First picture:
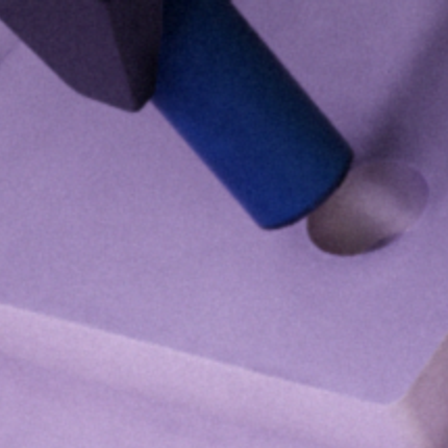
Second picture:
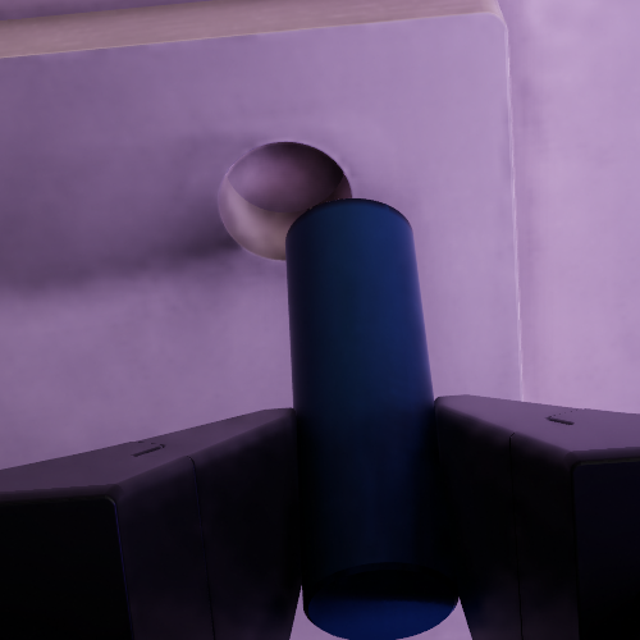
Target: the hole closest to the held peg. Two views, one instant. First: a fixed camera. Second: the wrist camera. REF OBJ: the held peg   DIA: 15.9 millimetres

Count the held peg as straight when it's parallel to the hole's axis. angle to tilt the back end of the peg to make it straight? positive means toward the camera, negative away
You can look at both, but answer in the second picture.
+20°
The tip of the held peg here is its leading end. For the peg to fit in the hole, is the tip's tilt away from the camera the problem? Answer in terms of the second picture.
No
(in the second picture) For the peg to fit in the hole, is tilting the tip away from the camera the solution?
Yes
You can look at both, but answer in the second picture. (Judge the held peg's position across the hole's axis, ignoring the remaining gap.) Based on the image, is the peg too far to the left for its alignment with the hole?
No
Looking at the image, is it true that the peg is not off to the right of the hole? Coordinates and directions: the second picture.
No
